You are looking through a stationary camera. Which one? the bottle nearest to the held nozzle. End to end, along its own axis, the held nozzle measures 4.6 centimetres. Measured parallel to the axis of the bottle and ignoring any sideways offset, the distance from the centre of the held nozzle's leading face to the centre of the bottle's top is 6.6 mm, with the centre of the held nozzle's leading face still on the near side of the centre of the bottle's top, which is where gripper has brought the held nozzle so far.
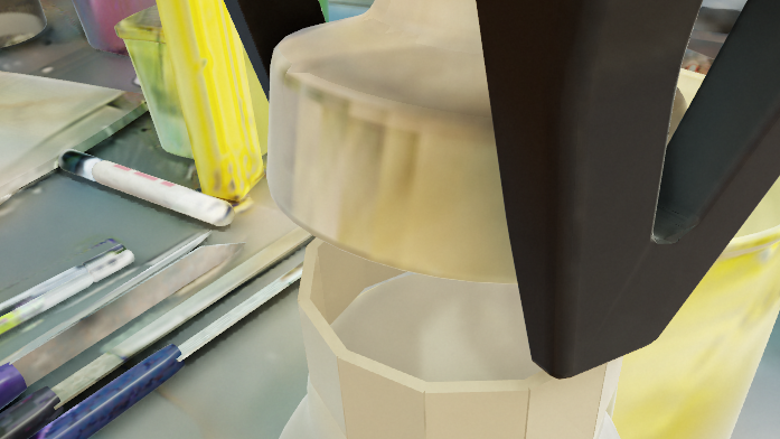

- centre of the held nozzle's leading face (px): (454, 198)
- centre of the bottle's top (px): (461, 267)
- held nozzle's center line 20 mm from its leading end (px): (472, 25)
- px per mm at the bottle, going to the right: 8.5
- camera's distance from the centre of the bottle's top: 8.6 cm
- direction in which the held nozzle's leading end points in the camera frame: [-0.05, 0.90, 0.44]
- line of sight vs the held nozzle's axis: 67 degrees
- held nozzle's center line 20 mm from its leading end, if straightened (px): (455, 34)
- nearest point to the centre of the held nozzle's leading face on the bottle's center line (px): (462, 221)
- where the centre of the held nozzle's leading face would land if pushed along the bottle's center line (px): (454, 243)
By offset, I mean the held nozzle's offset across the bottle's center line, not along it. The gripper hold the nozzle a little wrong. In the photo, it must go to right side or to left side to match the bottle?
Right side
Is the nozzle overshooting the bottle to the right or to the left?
left
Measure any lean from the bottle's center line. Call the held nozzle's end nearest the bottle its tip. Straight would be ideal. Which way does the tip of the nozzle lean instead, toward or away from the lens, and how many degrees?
Toward the lens, 10°
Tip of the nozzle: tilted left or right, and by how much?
Left by 5°
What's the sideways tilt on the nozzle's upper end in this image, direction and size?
Right, 5°
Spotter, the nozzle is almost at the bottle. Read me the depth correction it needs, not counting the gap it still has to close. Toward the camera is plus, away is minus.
+4.7 mm
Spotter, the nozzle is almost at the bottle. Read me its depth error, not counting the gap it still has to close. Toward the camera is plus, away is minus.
-4.7 mm
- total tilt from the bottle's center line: 11 degrees
